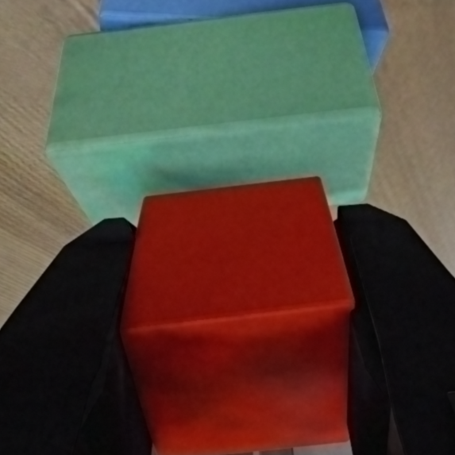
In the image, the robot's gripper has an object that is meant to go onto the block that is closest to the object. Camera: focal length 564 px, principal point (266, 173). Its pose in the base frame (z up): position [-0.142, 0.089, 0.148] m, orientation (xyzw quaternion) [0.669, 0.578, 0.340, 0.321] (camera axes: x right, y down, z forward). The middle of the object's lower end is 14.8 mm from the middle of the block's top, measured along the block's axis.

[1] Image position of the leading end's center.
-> (241, 251)
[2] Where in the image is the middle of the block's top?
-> (222, 180)
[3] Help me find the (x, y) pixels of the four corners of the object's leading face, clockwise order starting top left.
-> (142, 194), (320, 174), (326, 300), (173, 318)
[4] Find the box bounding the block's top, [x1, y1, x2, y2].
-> [39, 114, 383, 233]
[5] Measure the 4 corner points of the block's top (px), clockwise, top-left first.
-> (39, 151), (383, 114), (369, 204), (94, 233)
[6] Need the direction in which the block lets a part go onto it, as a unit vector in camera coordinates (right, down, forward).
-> [-0.08, -0.82, 0.56]
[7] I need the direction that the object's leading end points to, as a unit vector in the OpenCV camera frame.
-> [-0.07, -0.53, 0.85]
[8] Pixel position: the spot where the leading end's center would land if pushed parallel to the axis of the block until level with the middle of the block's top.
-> (237, 182)
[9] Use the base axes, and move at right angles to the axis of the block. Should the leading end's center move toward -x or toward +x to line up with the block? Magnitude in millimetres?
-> 1.0 mm -x
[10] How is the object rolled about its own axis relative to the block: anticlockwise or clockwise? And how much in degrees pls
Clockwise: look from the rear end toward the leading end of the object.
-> 1° clockwise
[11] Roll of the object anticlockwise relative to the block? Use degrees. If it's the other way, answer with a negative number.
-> -1
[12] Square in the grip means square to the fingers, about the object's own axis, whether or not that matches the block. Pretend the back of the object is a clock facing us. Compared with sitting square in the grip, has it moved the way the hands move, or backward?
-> It has moved backward, 2°.
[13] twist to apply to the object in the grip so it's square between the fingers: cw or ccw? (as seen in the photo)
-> cw
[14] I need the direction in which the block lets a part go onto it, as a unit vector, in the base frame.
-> [0.00, 0.00, -1.00]
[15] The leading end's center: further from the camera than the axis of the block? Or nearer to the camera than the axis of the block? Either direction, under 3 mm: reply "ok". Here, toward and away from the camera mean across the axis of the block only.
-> ok
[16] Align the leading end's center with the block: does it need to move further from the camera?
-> no
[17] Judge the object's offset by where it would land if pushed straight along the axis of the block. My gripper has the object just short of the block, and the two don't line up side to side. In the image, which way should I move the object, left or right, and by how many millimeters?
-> Left, 2.7 mm
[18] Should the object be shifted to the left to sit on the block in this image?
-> Yes
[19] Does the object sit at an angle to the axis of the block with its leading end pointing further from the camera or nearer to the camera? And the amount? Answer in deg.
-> 24° further
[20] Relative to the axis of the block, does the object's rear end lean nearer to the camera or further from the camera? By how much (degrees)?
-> 24° nearer
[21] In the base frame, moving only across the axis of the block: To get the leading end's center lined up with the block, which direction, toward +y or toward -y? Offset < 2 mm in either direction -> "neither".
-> -y
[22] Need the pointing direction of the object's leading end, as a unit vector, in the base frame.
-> [0.40, -0.03, -0.92]
